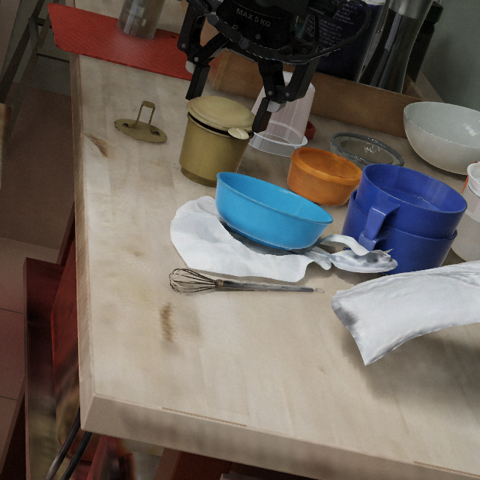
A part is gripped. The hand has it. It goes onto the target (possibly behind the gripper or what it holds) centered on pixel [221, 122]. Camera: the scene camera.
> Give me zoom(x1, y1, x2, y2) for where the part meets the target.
zoom(130, 60, 260, 190)
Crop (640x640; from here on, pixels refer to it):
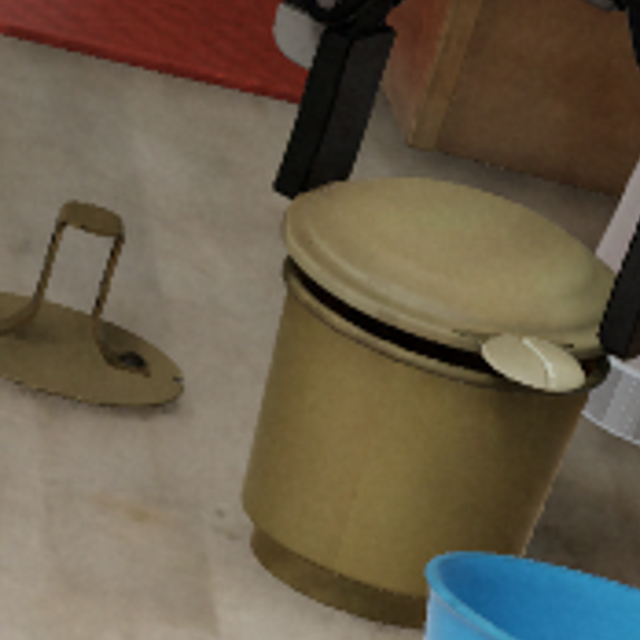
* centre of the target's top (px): (447, 310)
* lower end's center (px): (457, 275)
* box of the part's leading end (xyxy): [280, 191, 633, 362]
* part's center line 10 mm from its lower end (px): (470, 231)
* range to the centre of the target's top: 162.9 cm
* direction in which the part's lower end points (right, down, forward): [-0.28, 0.86, 0.44]
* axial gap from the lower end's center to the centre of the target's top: 6 mm
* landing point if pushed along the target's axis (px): (449, 301)
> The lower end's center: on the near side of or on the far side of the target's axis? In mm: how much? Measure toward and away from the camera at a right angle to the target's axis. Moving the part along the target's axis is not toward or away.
Hard to tell from this view: somewhere between 2 mm to the far side and 13 mm to the far side. A closer look or another angle would help.
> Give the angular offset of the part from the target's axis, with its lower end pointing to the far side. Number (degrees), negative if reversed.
+5
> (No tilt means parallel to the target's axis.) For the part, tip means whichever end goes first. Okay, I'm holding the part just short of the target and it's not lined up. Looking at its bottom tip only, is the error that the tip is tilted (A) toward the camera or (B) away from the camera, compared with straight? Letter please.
B
